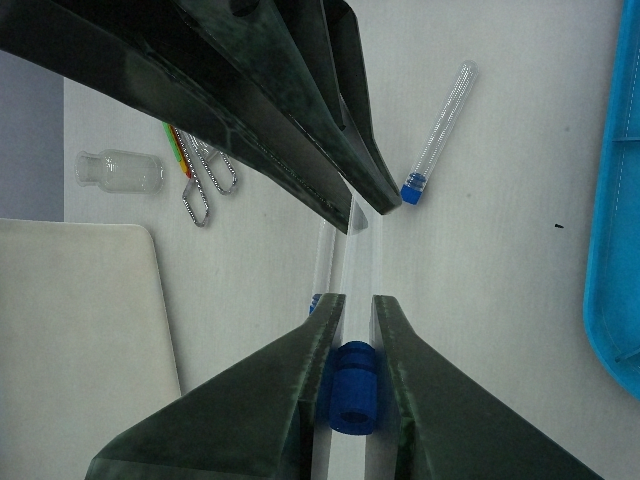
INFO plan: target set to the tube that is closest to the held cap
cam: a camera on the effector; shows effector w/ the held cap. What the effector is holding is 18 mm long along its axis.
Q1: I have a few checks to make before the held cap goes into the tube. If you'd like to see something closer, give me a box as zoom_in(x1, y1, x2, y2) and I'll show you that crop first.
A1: zoom_in(260, 310, 420, 470)
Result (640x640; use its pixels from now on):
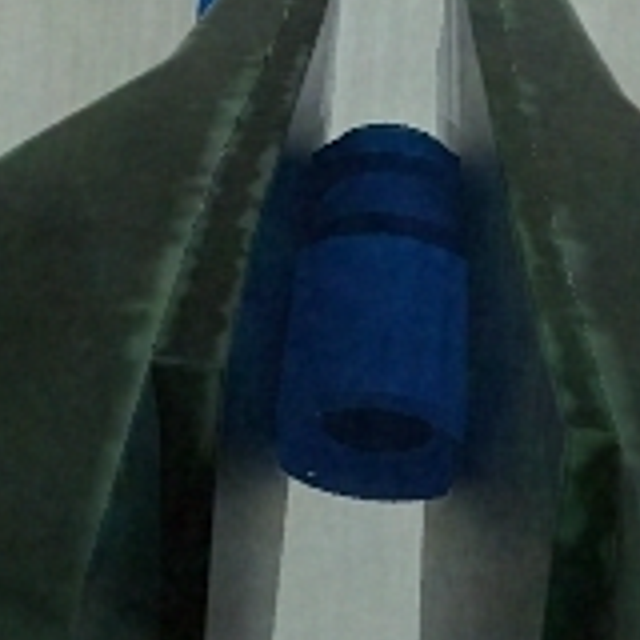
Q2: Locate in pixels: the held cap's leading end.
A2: [390, 161]
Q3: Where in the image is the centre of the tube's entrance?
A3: [388, 156]
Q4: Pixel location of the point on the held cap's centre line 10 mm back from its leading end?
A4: [382, 313]
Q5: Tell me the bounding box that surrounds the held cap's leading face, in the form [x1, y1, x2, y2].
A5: [306, 110, 474, 209]
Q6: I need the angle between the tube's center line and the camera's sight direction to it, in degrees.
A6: 50
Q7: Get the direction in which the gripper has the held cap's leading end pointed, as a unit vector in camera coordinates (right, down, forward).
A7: [0.11, -0.65, 0.75]
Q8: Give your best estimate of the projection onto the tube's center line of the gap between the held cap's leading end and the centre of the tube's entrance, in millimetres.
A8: 0.7
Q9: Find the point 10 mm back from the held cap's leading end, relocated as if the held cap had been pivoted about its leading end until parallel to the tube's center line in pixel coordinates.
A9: [380, 304]
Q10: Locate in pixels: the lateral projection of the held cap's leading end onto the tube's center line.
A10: [387, 165]
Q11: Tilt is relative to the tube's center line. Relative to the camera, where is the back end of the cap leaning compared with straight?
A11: Away from the camera
